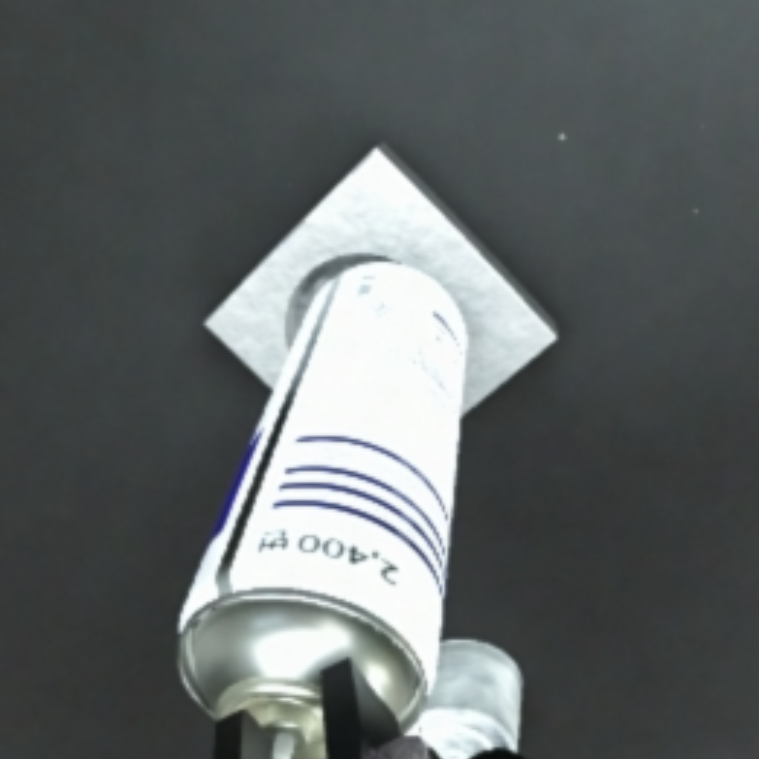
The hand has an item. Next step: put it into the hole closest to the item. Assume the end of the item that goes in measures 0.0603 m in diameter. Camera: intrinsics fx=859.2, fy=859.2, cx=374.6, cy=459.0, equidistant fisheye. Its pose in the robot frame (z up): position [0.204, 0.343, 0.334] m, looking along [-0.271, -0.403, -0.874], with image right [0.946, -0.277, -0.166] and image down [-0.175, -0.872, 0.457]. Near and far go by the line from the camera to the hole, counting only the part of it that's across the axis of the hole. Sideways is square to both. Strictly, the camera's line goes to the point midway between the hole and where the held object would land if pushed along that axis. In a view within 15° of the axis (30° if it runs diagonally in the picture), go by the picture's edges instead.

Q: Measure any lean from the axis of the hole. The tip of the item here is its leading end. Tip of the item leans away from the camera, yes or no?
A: No
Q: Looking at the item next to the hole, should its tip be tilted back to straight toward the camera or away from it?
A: Its tip should be tilted back away from the camera.
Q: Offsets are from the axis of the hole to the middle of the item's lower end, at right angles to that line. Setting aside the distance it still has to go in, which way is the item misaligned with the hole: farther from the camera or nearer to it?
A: Nearer
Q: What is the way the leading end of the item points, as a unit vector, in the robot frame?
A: [0.01, 0.15, -0.99]
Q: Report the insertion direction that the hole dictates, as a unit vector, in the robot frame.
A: [0.00, 0.00, -1.00]
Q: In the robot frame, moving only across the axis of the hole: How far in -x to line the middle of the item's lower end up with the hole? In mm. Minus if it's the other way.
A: 11.6
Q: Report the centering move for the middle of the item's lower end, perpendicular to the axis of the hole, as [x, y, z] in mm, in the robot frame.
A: [-11.6, -1.7, 0.0]
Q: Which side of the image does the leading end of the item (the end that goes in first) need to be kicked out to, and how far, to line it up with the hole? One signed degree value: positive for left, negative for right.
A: -6°
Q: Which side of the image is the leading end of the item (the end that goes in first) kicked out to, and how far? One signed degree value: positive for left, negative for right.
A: 6°
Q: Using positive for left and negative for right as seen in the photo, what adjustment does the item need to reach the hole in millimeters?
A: +7.5 mm
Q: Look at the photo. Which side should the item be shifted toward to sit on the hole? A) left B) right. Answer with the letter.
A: A
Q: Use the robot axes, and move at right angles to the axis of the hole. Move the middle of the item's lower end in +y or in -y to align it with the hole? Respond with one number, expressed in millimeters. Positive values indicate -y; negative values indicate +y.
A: 1.7
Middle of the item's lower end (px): (386, 332)
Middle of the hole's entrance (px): (364, 333)
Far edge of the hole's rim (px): (330, 398)
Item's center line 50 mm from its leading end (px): (368, 402)
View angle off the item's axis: 29°
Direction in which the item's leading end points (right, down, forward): [0.13, -0.59, 0.80]
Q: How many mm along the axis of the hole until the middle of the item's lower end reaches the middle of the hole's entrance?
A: Hard to tell at this size: probably 0 to 23 mm. A closer look would help.
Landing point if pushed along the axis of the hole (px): (390, 322)
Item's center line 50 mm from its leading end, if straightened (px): (362, 381)
